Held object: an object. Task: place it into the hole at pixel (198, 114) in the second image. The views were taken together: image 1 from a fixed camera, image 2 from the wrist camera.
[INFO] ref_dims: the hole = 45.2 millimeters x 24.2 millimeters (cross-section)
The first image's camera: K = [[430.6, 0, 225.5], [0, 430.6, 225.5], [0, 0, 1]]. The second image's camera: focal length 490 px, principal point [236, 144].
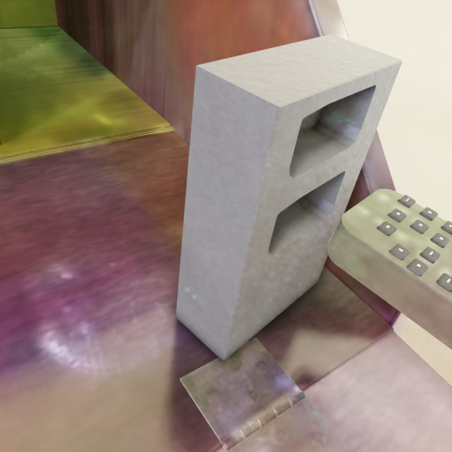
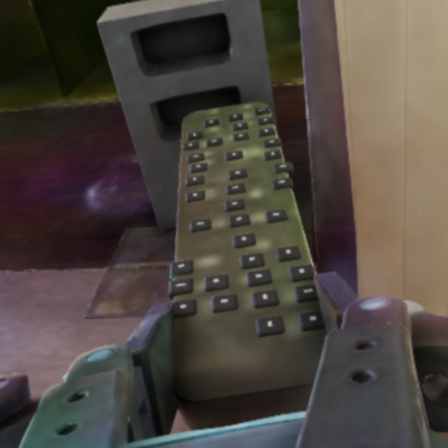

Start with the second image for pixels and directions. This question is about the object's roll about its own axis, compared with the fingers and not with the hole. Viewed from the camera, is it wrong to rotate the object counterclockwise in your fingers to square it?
No
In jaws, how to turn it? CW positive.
-1.8°
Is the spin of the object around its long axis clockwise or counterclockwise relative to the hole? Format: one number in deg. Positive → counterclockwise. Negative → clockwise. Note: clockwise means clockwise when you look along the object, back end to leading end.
-0.7
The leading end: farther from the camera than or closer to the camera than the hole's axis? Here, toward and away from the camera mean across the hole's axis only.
Closer
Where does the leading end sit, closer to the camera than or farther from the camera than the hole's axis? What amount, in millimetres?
Closer, 1.4 mm
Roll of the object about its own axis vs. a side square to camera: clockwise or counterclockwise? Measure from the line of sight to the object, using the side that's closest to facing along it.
Counterclockwise
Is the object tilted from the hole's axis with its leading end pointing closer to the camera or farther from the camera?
Closer
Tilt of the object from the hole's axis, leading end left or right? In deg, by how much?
Left, 0.4 degrees
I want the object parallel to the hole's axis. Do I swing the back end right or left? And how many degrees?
Left, 0.4 degrees
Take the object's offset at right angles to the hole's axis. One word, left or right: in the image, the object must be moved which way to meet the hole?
left
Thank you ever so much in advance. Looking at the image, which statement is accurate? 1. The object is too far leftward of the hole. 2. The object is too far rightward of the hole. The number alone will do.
2
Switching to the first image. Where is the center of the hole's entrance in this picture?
[307, 213]
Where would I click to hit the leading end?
[352, 217]
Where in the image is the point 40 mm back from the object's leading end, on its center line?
[444, 277]
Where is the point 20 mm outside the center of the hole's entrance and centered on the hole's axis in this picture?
[350, 240]
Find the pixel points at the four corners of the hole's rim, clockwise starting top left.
[278, 211], [346, 169], [329, 215], [265, 260]
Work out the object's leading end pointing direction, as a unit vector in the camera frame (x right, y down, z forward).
[-0.70, -0.56, 0.44]
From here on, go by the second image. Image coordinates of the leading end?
[227, 121]
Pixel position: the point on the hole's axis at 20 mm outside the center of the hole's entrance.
[197, 132]
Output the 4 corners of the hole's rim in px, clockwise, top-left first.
[148, 100], [238, 84], [245, 128], [159, 143]
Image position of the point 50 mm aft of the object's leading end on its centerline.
[234, 182]
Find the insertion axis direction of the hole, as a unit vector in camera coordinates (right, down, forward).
[-0.06, -0.47, 0.88]
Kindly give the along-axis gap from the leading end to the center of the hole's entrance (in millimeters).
12.5 mm
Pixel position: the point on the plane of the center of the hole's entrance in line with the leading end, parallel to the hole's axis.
[226, 111]
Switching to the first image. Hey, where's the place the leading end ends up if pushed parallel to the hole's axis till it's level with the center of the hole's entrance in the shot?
[326, 201]
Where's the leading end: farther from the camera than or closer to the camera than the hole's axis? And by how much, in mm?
Farther, 11.9 mm
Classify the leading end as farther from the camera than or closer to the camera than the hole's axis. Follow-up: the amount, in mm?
Farther, 11.9 mm
